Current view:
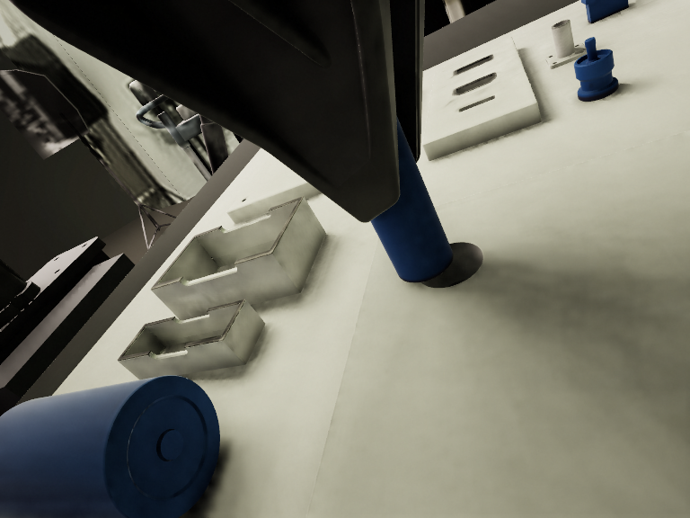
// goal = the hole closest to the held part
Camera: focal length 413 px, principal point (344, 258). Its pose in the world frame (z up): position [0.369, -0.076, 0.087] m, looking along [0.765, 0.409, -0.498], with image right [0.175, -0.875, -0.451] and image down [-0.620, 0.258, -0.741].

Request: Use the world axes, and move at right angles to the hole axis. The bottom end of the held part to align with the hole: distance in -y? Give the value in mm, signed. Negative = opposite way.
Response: 6
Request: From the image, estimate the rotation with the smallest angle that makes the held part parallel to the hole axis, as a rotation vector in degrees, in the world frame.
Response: [-1, -1, 0]
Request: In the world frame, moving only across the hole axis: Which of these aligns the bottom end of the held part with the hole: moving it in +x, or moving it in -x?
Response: -x
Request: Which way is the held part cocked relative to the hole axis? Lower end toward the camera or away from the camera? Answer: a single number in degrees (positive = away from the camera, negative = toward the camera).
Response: -0.4
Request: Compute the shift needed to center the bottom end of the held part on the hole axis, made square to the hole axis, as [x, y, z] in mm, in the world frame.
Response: [-2.0, -6.3, 0.0]
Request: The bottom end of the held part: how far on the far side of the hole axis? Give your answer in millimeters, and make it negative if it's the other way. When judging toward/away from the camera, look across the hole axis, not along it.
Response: 4
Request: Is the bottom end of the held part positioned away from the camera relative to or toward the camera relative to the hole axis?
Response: Away
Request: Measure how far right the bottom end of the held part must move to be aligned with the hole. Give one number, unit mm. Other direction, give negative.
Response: 6
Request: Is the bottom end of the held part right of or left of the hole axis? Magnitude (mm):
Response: Left, 6 mm
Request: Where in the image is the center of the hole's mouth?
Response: (448, 263)
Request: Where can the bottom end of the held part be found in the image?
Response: (425, 263)
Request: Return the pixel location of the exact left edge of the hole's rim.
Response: (417, 277)
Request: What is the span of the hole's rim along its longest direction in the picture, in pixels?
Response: 69 px
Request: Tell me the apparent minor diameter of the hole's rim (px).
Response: 40 px
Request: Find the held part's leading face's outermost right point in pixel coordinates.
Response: (452, 252)
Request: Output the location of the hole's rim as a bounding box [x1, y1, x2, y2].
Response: [417, 242, 482, 287]
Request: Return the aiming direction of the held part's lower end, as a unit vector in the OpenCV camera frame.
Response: [0.44, 0.75, 0.49]
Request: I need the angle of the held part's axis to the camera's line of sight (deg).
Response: 54.7°
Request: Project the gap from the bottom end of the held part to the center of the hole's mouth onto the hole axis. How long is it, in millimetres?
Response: 0 mm
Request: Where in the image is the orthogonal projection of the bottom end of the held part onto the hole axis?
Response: (448, 262)
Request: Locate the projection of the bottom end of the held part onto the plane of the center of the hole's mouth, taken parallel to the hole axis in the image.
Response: (425, 265)
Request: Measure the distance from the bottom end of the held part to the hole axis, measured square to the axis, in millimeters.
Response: 7 mm
